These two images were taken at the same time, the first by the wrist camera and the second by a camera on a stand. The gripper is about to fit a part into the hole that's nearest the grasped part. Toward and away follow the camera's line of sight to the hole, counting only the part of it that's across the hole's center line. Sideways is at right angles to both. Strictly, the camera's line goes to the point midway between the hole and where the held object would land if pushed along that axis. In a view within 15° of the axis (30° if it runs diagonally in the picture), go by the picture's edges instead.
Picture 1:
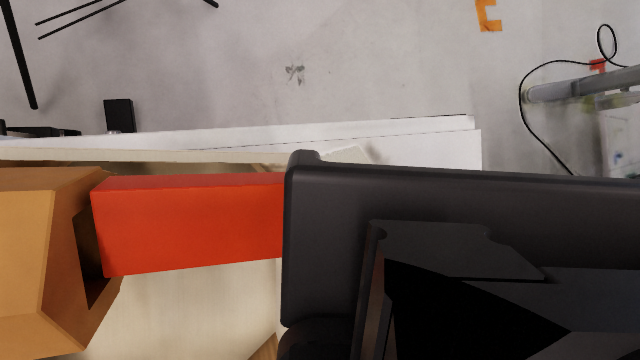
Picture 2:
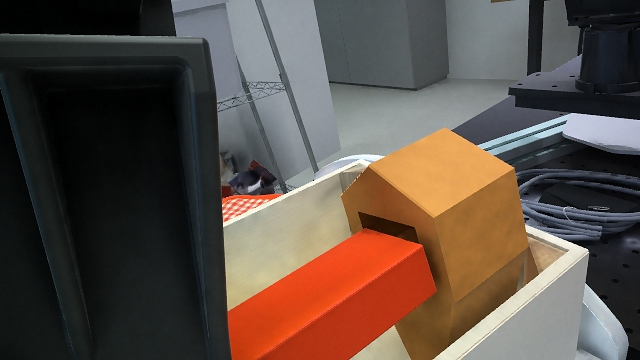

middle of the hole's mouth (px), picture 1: (94, 251)
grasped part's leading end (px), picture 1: (106, 225)
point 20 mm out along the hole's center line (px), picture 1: (166, 245)
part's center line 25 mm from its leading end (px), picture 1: (194, 219)
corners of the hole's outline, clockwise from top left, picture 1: (71, 217), (99, 197), (111, 277), (88, 311)
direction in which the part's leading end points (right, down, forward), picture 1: [-0.95, 0.03, -0.31]
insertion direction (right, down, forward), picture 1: [-0.96, 0.03, -0.28]
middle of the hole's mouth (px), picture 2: (390, 242)
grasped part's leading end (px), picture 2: (398, 256)
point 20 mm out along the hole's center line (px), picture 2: (341, 271)
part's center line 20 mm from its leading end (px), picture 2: (348, 291)
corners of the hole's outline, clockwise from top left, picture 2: (357, 211), (414, 227), (428, 278), (370, 253)
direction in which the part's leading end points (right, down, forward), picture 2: [0.81, -0.41, 0.41]
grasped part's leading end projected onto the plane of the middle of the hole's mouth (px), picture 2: (407, 251)
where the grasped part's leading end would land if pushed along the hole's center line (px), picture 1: (92, 226)
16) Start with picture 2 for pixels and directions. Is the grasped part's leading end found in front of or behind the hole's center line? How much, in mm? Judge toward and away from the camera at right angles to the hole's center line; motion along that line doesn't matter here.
5.8 mm in front
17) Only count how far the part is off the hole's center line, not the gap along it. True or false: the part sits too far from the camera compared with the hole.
False
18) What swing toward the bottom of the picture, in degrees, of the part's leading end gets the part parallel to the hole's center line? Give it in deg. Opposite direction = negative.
1.2
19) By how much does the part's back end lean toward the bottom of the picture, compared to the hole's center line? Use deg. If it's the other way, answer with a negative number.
1.2
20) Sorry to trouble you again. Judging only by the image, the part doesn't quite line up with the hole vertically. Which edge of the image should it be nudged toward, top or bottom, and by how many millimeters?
Top, 5.3 mm
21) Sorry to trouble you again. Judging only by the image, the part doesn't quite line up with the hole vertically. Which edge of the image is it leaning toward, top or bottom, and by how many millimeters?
Bottom, 5.3 mm
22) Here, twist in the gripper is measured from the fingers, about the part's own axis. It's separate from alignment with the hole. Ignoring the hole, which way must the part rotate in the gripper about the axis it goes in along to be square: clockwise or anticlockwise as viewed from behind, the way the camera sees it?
anticlockwise
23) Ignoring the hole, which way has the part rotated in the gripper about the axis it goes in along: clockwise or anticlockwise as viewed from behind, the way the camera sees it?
clockwise
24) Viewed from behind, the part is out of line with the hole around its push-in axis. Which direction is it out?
Counterclockwise
